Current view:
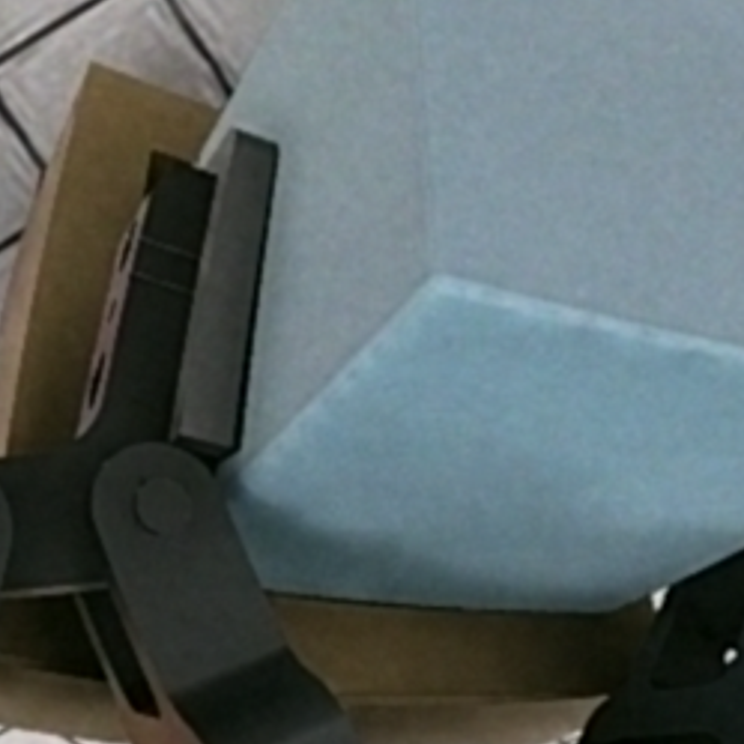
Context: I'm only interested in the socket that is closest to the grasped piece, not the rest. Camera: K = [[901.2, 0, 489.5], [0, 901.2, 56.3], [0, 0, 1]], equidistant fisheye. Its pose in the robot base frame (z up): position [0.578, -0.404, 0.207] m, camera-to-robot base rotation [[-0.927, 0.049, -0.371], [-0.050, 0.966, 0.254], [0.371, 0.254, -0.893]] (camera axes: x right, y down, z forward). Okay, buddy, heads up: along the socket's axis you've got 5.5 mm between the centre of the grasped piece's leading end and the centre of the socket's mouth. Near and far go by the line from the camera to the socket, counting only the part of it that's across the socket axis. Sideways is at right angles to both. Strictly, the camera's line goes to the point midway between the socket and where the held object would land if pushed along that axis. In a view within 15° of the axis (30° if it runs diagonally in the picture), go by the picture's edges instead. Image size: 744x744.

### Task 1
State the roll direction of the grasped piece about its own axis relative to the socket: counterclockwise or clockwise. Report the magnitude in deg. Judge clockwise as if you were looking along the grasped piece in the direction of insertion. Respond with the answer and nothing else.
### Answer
clockwise, 2 degrees
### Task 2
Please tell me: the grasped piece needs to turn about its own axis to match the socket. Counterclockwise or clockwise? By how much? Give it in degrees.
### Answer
counterclockwise, 2 degrees
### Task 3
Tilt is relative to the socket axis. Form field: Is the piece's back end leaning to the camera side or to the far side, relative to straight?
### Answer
The back end leans 5° to the camera side.
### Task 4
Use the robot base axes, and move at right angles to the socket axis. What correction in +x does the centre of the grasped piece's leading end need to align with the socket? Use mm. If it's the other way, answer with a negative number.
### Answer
+2.0
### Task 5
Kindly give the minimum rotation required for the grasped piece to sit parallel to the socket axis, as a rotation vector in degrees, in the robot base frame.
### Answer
[4, -3, -2]
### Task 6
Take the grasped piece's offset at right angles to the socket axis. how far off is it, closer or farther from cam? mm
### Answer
closer, 1.1 mm
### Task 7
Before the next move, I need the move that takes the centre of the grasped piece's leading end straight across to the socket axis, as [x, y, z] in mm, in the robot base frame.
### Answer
[2.0, -2.6, -3.4]
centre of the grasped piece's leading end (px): (391, 389)
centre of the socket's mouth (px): (356, 383)
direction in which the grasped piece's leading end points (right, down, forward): [-0.52, 0.68, 0.51]
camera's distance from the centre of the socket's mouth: 14.7 cm
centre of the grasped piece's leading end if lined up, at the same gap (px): (372, 366)
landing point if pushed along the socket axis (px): (374, 406)
